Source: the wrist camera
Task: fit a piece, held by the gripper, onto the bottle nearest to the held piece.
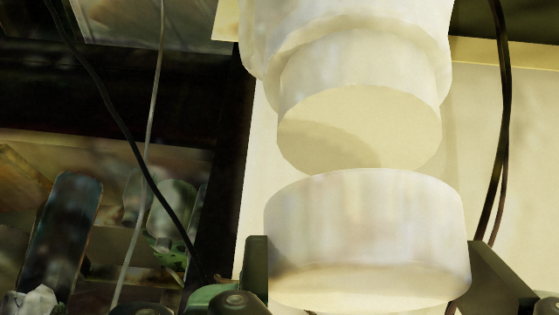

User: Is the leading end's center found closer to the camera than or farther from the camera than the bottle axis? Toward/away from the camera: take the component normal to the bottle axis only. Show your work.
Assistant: Leading end at (360, 209), bottle at (357, 141)
Gap along the axis ≈ 23.8 mm
Pushed straight on, it lands at (357, 149)
Its miss has a component of 8.2 px farther from the camera
Scale that way ≈ 1.74 px/mm
Offset = 8.2 / 1.74 = 4.7 mm
Answer: Farther

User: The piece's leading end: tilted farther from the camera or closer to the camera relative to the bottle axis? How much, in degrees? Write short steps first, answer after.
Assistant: If it were straight, the piece would be seen about 61° from end-on
It's seen about 68° from end-on
Its rear end leans 68 - 61 = 7° farther from the camera, so its leading end points closer to the camera
Answer: 7 degrees closer

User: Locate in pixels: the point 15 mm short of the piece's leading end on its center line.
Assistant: (363, 255)

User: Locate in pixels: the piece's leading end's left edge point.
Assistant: (265, 213)

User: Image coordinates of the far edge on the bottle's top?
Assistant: (359, 185)

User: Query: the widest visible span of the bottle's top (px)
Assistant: 165

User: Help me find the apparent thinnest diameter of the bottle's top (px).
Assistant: 98

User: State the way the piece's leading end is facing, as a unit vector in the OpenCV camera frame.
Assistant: [0.01, -0.88, 0.47]

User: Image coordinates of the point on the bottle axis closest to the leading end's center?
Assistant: (360, 202)

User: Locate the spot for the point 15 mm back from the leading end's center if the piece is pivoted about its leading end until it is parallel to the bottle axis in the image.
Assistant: (362, 253)
